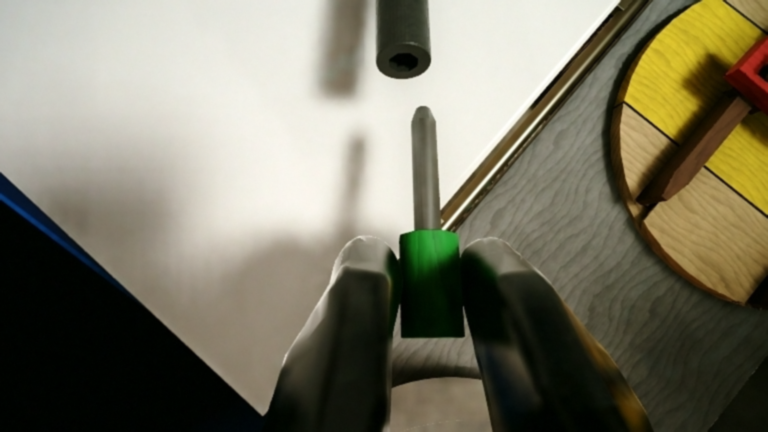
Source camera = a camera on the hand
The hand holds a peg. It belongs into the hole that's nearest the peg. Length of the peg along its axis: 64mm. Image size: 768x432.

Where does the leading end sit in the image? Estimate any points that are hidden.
(422, 108)
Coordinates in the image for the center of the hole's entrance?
(403, 62)
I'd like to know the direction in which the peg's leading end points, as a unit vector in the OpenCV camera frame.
[-0.01, -0.95, 0.30]
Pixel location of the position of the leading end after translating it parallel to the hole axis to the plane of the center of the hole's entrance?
(421, 78)
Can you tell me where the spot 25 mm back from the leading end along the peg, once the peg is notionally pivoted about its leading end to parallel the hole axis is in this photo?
(426, 189)
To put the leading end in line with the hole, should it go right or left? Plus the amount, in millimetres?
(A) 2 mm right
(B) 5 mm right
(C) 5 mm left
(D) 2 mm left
C
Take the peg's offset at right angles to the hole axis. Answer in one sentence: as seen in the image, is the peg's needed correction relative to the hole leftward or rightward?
Its needed correction is leftward.
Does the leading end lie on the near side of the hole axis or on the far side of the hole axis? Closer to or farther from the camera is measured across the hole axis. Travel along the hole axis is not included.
Far side
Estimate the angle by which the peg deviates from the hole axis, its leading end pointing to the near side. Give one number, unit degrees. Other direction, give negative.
-1.4
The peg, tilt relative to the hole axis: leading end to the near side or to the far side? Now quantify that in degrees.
1.4° to the far side
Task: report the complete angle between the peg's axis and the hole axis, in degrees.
1.4
